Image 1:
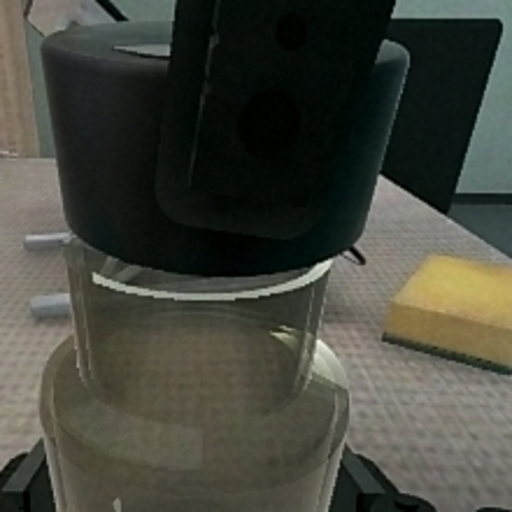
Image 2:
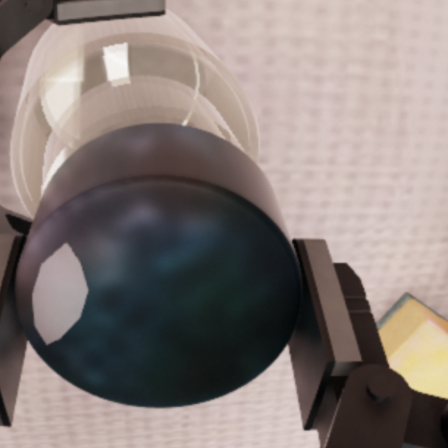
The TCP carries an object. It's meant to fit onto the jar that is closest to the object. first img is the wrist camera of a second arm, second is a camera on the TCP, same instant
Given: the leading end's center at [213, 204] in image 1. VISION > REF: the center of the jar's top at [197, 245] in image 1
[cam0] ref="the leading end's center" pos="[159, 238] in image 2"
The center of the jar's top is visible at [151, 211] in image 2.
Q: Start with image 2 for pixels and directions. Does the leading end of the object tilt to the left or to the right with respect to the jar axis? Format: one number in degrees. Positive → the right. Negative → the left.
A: 8
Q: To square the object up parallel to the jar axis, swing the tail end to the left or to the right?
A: Right
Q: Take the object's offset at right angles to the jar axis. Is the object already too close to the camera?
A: No
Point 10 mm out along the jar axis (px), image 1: [198, 196]
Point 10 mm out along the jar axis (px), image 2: [156, 231]
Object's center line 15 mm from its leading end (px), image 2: [158, 274]
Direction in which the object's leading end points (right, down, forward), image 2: [0.01, -0.56, 0.83]
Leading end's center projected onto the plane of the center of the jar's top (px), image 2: [154, 222]
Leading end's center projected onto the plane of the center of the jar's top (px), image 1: [211, 244]
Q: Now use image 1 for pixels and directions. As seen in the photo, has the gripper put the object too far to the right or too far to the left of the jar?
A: It has put it too far to the right.
